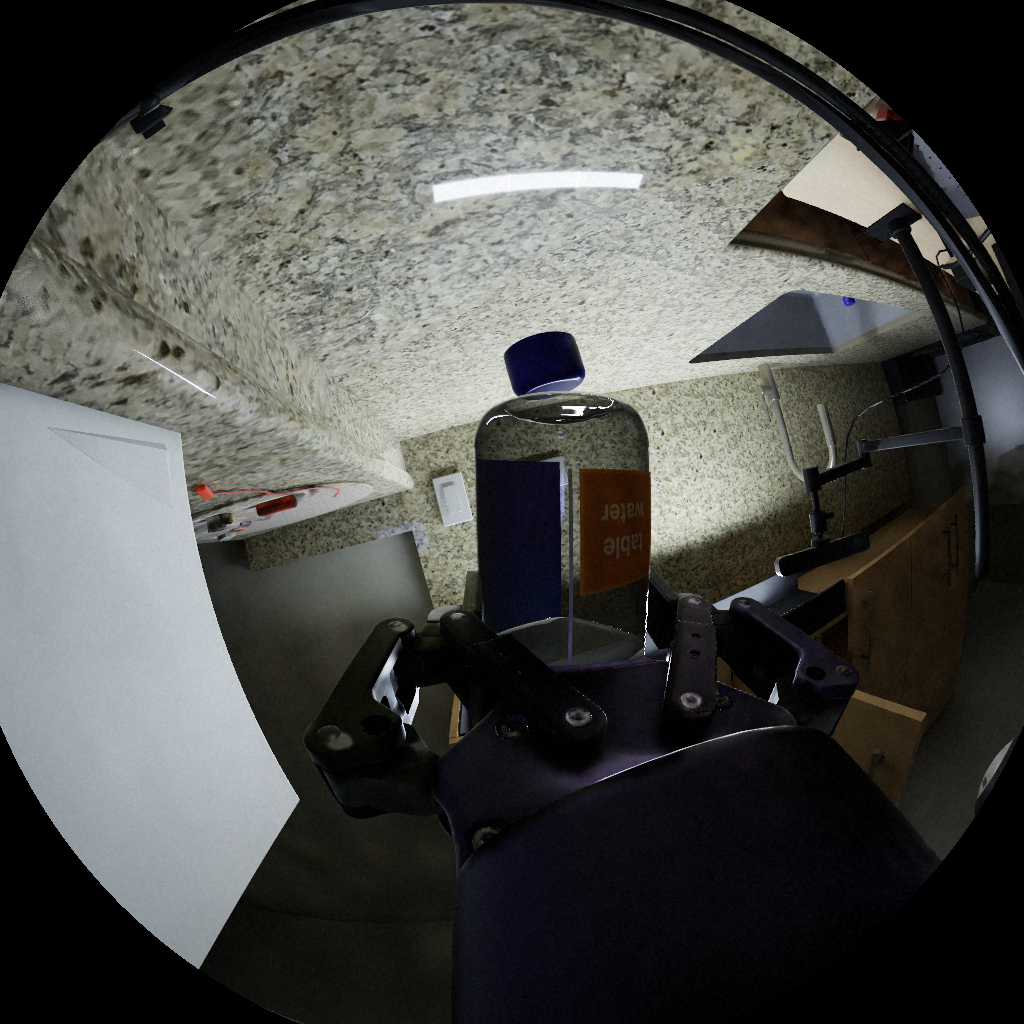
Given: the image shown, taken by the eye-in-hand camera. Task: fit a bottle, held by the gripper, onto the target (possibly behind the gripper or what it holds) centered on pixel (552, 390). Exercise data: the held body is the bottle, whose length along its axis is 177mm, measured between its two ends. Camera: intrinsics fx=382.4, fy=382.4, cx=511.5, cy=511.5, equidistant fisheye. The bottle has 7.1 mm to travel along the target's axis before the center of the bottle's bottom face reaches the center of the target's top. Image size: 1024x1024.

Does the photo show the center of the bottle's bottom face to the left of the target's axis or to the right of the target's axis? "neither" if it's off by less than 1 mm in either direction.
Right
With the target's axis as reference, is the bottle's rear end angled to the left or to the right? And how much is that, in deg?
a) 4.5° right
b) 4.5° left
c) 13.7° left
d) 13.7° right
c
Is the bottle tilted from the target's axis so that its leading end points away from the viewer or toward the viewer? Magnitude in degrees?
Toward, 0.3°
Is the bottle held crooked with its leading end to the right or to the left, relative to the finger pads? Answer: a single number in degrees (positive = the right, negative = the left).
-0.4
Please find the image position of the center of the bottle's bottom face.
(560, 406)
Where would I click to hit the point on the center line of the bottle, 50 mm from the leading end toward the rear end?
(563, 530)
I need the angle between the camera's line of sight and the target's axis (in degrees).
74.7°
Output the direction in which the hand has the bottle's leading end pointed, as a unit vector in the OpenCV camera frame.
[-0.02, -1.00, -0.06]
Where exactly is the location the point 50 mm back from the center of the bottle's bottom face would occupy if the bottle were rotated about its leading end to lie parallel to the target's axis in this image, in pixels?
(593, 527)
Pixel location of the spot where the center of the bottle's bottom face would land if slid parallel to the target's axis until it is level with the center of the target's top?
(556, 389)
